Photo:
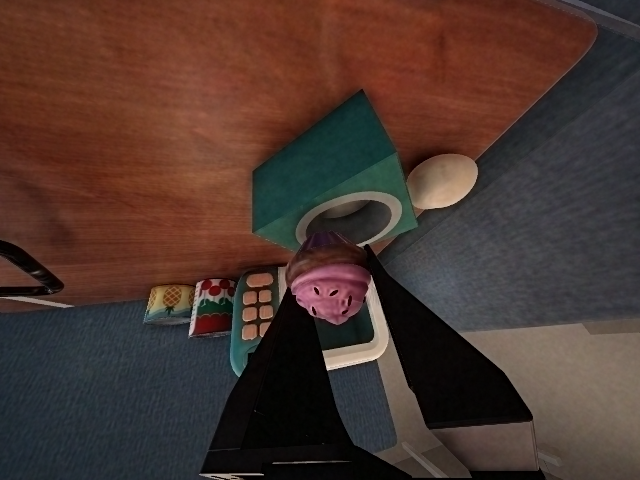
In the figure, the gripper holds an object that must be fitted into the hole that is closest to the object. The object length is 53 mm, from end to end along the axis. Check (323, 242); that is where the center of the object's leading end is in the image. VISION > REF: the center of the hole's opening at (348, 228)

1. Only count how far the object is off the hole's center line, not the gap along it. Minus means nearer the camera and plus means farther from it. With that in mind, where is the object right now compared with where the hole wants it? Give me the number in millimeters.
+3.3 mm
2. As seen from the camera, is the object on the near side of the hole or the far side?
far
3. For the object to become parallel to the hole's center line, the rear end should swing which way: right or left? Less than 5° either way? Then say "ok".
ok
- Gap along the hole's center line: 4.5 mm
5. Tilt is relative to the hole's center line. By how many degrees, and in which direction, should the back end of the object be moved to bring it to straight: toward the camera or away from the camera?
11.2°, away from the camera
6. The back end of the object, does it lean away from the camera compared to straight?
No
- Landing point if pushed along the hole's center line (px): (322, 237)
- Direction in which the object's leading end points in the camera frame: [-0.13, -0.77, 0.63]
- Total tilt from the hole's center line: 11.2°
